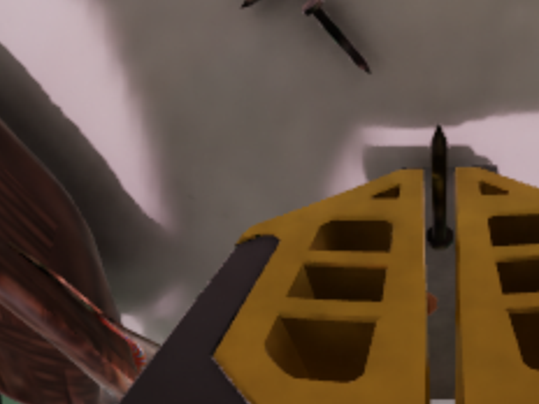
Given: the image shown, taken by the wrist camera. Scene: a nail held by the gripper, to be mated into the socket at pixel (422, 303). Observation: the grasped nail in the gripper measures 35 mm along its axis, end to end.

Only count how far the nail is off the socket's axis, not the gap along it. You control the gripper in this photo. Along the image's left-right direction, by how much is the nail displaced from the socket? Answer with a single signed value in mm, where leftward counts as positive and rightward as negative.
-4.3 mm
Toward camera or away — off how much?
3.4 mm away from the camera.
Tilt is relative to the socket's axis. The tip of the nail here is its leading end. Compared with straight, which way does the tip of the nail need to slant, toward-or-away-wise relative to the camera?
Toward the camera
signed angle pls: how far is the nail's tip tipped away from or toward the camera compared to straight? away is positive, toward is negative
+7°
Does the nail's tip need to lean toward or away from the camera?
It needs to lean toward the camera.
